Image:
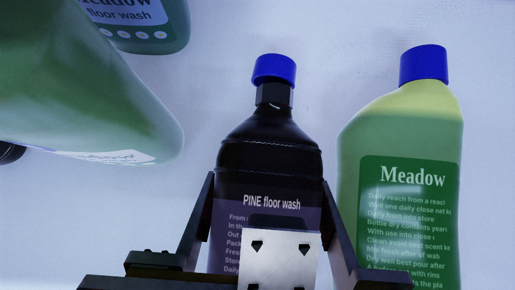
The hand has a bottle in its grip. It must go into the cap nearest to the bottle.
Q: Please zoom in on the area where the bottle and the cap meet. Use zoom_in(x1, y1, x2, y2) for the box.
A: zoom_in(130, 10, 330, 210)
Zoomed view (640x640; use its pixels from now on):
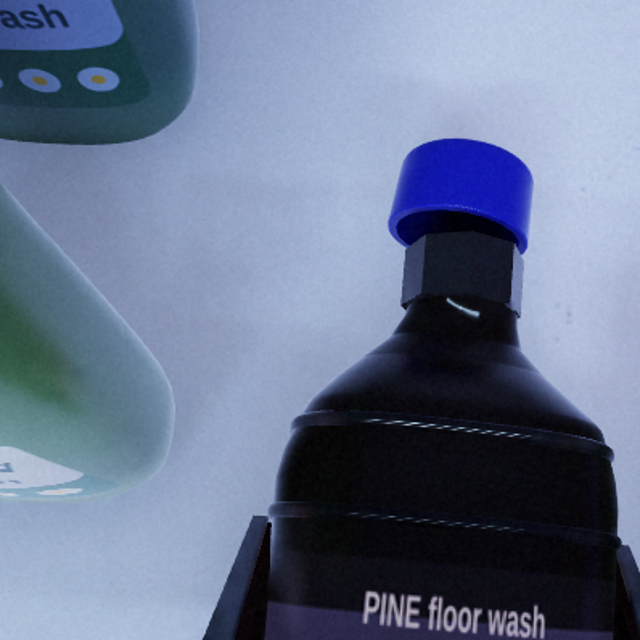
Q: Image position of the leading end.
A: (464,254)
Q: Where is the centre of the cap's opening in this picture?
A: (456,238)
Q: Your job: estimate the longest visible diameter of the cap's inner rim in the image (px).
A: 124 px
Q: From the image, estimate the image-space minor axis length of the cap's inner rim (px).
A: 50 px
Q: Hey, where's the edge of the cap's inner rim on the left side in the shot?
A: (395,228)
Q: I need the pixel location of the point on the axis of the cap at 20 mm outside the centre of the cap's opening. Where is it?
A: (443,321)
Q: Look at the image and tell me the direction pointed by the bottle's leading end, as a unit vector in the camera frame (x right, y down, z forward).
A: [0.09, -0.98, 0.17]
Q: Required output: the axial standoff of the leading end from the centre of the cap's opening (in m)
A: 0.0038 m
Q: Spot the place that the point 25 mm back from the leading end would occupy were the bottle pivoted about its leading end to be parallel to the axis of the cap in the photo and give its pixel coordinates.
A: (447,359)
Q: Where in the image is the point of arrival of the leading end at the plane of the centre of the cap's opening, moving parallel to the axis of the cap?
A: (467,239)
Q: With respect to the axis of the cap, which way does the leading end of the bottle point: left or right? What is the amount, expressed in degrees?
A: Left, 4°
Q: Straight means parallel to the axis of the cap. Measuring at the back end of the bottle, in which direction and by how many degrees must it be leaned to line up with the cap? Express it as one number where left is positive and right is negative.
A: +4°
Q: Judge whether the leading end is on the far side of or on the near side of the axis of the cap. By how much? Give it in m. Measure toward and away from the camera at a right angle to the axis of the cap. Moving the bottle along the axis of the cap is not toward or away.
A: Near side, 0.0004 m
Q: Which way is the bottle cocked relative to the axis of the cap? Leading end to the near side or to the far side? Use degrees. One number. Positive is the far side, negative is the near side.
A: 0
